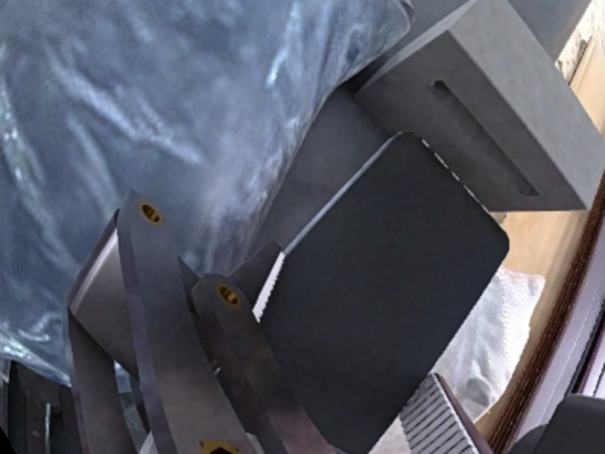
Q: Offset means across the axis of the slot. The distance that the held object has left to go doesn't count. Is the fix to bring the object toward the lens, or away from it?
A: Toward the lens, 4 mm.
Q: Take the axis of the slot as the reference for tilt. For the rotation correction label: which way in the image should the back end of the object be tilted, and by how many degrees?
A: Right, 5°
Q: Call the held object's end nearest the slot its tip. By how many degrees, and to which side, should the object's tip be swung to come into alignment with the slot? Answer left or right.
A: 5 degrees, left
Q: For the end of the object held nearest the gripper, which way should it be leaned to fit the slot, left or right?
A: right
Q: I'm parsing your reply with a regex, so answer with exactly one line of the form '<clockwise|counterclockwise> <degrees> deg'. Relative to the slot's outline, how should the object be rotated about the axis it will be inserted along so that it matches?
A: clockwise 7 deg
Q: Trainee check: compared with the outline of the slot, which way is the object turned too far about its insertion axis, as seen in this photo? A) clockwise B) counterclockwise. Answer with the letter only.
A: B
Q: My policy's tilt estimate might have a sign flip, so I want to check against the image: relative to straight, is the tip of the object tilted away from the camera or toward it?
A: The tip is tilted away from the camera.
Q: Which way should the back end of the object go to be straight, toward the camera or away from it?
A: Away from the camera, by 4°.
